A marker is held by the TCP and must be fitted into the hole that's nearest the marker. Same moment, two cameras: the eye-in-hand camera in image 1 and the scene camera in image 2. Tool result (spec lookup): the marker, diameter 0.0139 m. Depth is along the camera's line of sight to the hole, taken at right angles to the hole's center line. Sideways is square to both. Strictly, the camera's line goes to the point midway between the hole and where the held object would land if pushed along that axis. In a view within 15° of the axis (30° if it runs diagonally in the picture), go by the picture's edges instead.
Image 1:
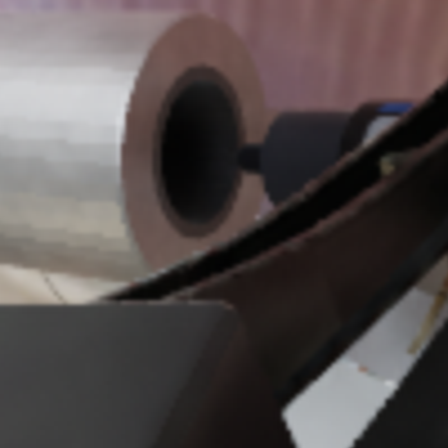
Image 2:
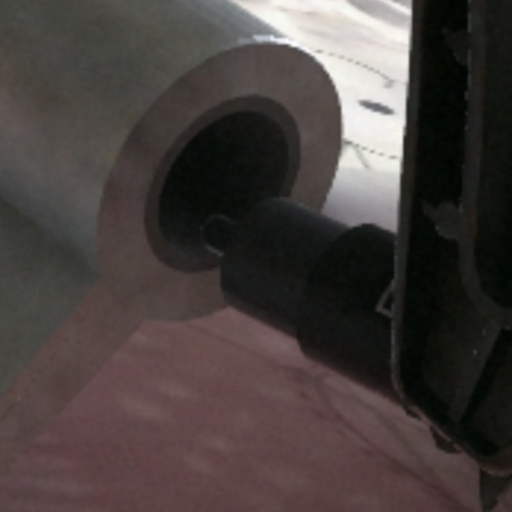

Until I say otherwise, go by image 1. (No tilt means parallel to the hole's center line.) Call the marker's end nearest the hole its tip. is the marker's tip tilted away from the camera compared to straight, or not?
yes
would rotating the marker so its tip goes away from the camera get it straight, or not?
no
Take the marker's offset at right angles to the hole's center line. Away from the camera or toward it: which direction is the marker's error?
Away from the camera.
